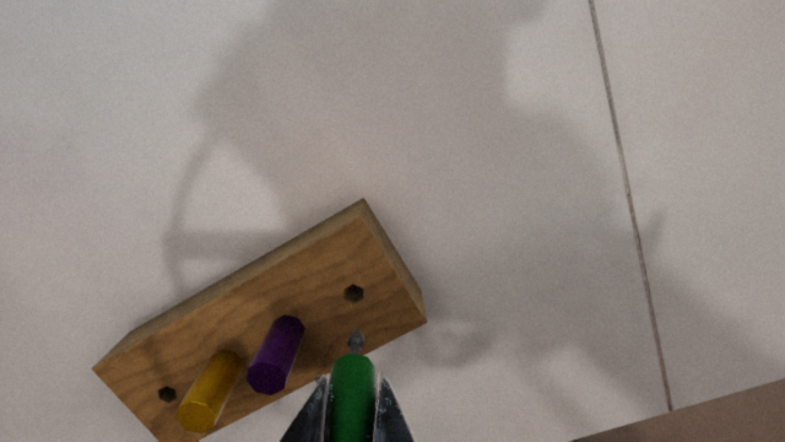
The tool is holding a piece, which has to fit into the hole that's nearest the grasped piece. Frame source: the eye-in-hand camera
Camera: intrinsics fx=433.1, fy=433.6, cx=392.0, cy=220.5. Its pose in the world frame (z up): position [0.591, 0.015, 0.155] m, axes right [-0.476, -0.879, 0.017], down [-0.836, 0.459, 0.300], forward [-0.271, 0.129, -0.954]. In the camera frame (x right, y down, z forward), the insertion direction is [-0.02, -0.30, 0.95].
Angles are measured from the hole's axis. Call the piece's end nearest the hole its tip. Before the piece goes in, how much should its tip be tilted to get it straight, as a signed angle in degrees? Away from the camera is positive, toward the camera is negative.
+7°
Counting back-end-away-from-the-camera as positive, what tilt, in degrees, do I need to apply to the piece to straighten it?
-7 degrees
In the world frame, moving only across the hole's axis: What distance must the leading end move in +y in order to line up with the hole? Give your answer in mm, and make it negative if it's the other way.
1.7
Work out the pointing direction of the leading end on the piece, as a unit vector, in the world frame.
[0.12, -0.06, -0.99]
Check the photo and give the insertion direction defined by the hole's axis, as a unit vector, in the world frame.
[0.00, 0.00, -1.00]
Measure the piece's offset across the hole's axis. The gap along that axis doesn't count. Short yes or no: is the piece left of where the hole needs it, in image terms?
No
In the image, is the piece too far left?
No
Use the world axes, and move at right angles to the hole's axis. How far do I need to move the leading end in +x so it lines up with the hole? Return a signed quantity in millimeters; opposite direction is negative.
1.6
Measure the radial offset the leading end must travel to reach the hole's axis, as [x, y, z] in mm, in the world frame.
[1.6, 1.7, 0.0]
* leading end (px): x=356, y=329
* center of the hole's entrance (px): x=353, y=294
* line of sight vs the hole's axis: 27°
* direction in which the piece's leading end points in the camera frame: [-0.02, -0.42, 0.91]
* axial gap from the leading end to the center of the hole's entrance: 20.8 mm
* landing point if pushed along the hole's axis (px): x=360, y=295
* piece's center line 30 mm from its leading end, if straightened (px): x=348, y=402
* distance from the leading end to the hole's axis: 2.4 mm
